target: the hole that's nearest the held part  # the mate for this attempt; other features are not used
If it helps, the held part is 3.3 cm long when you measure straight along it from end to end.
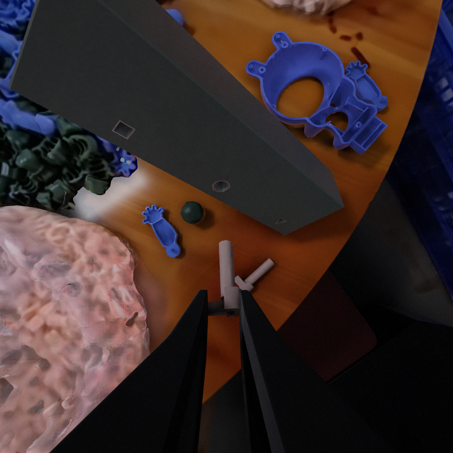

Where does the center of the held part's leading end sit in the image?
(225, 244)

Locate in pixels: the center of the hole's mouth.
(221, 186)

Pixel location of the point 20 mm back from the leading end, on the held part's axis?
(227, 283)

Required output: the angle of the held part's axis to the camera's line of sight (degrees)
56

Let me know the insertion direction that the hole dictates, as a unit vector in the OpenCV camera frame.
[-0.07, -0.85, 0.52]

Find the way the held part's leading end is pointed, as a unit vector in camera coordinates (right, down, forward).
[-0.05, -0.79, 0.61]

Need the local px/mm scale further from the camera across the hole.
1.2

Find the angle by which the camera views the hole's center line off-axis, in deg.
50

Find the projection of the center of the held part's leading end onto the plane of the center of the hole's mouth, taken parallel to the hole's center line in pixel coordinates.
(221, 189)

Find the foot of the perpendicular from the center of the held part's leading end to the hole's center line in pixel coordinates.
(225, 241)

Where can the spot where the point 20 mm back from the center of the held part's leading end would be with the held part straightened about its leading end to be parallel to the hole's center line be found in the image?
(228, 285)

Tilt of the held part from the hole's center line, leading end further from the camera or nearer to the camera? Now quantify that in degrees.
6° further

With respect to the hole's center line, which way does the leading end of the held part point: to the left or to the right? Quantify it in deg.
1° right

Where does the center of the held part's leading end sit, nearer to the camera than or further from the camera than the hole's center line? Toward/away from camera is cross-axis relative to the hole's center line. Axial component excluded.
further
